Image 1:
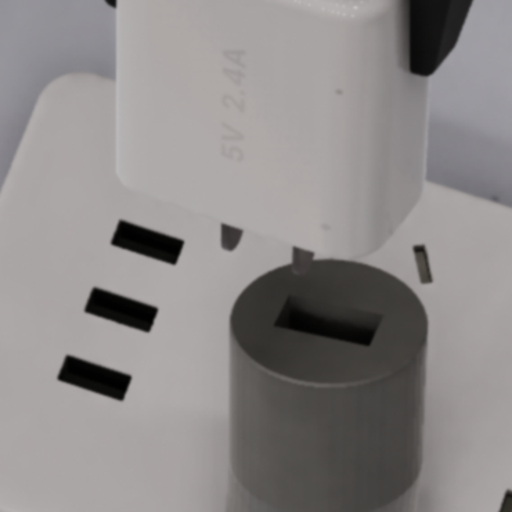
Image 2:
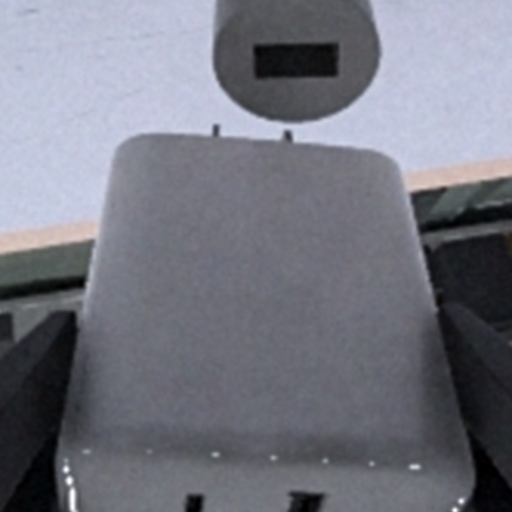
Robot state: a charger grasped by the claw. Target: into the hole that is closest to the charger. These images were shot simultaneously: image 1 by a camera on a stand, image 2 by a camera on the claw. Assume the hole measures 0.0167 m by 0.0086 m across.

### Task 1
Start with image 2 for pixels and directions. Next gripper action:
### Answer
Twist the charger 9 degrees counterclockwise, as seen from its back end. Move the charger 9 mm right and 5 mm towards the camera. Then push it straight in.
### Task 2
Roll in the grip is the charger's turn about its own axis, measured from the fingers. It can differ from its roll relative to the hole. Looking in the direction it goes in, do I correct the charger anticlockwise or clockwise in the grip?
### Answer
anticlockwise
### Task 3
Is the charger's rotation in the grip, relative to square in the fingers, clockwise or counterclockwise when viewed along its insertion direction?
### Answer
Clockwise
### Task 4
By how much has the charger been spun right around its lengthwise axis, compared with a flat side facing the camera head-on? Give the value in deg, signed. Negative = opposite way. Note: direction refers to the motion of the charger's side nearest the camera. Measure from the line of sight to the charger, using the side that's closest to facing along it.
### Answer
8
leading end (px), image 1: x=267, y=258
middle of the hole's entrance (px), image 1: x=328, y=320
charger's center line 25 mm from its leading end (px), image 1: x=270, y=138
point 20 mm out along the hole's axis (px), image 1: x=330, y=226
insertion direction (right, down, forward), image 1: [-0.01, 0.78, 0.62]
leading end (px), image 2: x=250, y=132
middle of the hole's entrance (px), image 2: x=296, y=61
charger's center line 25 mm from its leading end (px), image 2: x=253, y=238
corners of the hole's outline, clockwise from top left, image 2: x=252, y=44, x=339, y=41, x=338, y=77, x=254, y=79
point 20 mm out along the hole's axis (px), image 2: x=302, y=130
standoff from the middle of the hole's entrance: 15 mm
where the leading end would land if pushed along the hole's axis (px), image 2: x=250, y=82
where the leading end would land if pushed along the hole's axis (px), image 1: x=266, y=327
